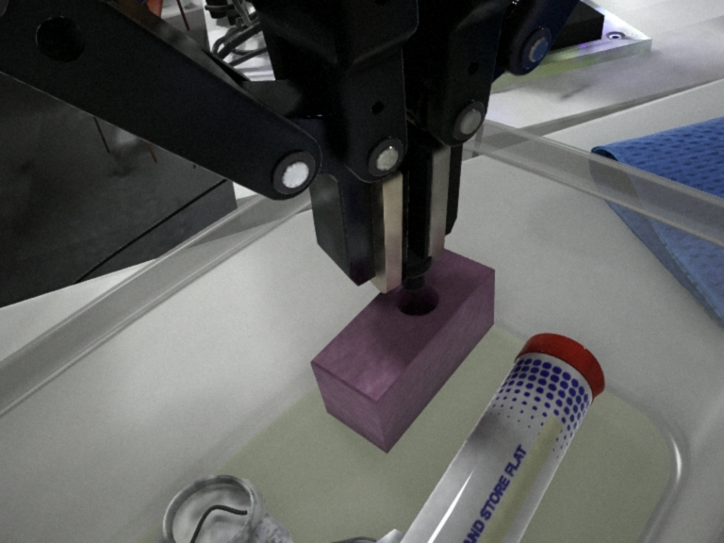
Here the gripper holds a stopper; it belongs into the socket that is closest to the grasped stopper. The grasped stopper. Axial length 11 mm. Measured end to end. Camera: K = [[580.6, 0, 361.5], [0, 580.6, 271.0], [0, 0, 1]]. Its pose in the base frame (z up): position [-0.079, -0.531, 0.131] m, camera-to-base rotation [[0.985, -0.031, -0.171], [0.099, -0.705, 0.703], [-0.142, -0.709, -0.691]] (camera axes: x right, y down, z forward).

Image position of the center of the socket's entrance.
(416, 299)
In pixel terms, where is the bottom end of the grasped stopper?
(413, 283)
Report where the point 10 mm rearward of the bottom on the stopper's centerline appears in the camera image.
(409, 256)
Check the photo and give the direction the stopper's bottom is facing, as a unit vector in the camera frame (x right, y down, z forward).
[0.16, 0.67, 0.73]
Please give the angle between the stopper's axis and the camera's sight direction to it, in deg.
41°
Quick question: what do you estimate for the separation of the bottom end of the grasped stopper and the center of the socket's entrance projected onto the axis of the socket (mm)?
2.0 mm
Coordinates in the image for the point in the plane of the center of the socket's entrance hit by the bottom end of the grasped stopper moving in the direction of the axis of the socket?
(414, 289)
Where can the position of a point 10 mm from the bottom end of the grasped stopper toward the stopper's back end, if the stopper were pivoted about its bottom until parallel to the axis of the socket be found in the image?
(410, 254)
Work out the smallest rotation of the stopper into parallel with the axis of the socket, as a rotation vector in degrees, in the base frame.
[-3, 1, 0]
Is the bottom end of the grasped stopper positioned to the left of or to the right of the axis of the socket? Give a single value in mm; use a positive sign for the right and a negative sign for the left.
-0.3
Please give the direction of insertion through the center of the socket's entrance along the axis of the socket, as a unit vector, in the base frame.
[0.00, 0.00, -1.00]
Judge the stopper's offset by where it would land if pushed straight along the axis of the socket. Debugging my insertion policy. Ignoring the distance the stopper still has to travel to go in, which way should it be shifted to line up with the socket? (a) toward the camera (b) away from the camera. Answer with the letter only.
a
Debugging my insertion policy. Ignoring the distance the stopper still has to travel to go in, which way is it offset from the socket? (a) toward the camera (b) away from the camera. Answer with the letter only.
b
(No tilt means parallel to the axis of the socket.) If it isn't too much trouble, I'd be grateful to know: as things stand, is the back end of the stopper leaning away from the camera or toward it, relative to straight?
Toward
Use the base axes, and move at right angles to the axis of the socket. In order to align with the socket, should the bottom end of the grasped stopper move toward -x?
No
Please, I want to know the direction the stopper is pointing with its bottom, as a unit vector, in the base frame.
[0.01, 0.06, -1.00]
